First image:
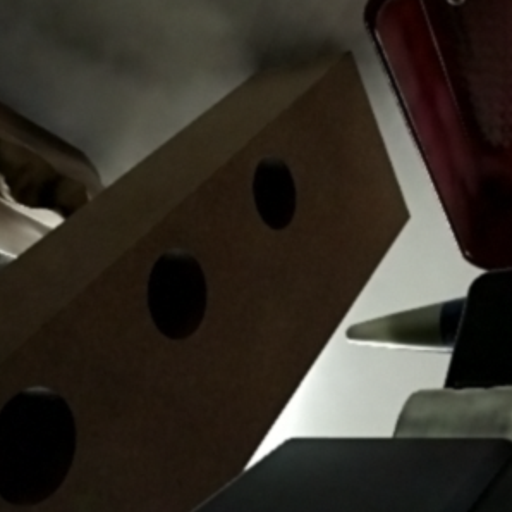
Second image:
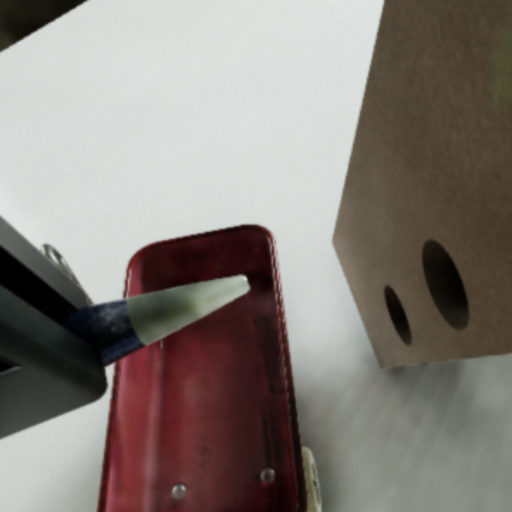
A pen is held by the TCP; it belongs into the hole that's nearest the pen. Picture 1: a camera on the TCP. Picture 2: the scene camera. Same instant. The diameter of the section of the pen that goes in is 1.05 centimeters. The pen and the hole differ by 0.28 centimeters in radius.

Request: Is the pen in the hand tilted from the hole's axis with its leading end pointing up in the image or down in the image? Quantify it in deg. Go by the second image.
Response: 0°
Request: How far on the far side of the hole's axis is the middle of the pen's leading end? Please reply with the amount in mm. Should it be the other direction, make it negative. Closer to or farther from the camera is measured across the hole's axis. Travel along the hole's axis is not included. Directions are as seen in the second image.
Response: 3
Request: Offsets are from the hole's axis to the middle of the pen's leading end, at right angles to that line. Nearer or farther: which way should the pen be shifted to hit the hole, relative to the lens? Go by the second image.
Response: Nearer
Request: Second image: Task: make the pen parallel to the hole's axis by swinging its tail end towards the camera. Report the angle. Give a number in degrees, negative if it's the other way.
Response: 0
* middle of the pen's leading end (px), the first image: (349, 334)
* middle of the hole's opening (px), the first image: (178, 293)
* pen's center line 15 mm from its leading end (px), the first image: (428, 328)
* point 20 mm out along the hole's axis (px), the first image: (270, 284)
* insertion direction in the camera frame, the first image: [-0.88, 0.17, 0.44]
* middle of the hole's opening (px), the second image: (443, 285)
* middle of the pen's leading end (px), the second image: (247, 282)
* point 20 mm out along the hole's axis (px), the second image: (331, 327)
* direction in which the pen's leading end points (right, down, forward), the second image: [0.94, -0.34, 0.07]
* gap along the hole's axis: 30 mm
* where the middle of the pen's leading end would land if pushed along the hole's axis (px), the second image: (414, 222)
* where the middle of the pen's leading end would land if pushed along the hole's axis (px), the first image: (207, 344)
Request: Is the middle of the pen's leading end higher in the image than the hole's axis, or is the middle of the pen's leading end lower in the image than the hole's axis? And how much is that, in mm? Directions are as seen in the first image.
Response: lower, 9 mm
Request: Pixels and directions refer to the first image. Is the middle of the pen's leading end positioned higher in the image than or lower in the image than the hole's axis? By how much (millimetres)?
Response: lower, 9 mm
